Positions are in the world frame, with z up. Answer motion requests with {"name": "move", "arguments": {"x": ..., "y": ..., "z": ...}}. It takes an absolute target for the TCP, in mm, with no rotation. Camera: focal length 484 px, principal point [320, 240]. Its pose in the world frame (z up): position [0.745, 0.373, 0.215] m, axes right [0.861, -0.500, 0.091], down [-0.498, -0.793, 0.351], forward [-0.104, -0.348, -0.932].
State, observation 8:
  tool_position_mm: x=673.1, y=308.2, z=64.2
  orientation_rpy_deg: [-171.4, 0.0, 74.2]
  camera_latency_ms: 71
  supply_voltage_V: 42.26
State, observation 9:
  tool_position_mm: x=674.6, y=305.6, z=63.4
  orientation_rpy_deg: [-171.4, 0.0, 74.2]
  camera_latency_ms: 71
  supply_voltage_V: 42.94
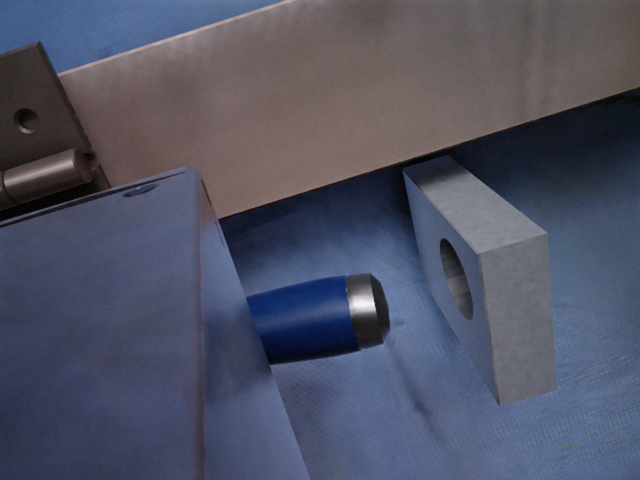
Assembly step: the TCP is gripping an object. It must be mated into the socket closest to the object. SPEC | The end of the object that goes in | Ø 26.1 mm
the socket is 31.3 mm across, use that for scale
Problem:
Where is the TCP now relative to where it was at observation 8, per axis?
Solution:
x=1.5, y=-2.6, z=-0.8
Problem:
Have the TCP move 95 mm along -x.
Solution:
{"name": "move", "arguments": {"x": 579.6, "y": 305.6, "z": 63.4}}
